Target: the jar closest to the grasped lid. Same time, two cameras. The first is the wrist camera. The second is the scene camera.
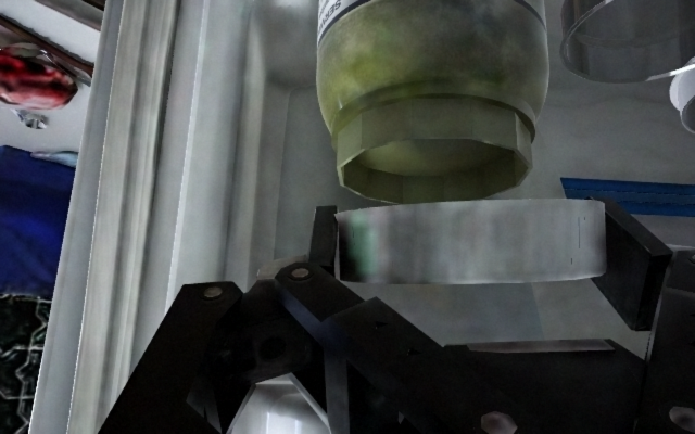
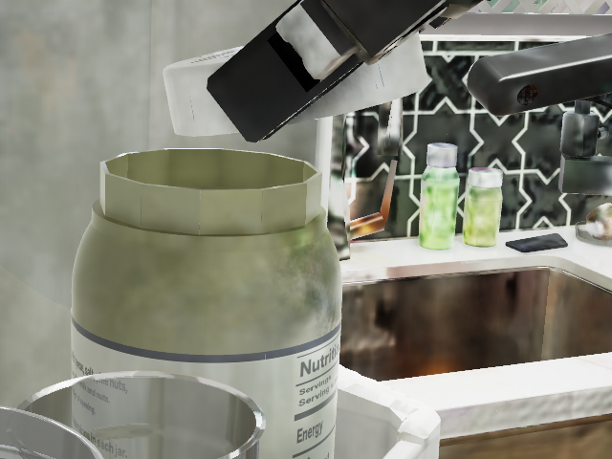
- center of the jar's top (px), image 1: (431, 177)
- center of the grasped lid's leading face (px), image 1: (461, 210)
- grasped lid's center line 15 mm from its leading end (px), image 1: (463, 262)
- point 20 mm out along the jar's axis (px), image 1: (432, 231)
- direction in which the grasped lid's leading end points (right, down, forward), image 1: [-0.03, -1.00, 0.06]
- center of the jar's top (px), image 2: (210, 166)
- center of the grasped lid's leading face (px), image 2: (300, 106)
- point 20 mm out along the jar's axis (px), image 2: (212, 101)
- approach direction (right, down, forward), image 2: [-0.04, 0.97, 0.24]
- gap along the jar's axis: 21.2 mm
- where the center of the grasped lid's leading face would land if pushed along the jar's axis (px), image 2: (298, 178)
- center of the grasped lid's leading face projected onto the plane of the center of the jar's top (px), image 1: (459, 143)

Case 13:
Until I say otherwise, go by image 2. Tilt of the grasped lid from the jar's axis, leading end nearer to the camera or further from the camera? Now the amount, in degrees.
nearer, 2 deg

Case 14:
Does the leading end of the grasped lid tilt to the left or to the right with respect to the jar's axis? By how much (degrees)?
right, 13 deg

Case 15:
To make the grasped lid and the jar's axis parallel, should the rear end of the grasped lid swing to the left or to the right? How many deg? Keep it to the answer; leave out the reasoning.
right, 13 deg

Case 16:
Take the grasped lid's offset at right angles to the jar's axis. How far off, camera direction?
14.4 mm too close to the camera.

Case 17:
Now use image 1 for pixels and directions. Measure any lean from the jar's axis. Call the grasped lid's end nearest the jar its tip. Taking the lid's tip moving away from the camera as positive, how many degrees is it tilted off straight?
-13°

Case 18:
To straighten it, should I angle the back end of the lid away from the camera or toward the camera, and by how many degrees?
Toward the camera, 13 degrees

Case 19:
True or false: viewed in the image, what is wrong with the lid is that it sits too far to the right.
True

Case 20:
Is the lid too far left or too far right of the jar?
right
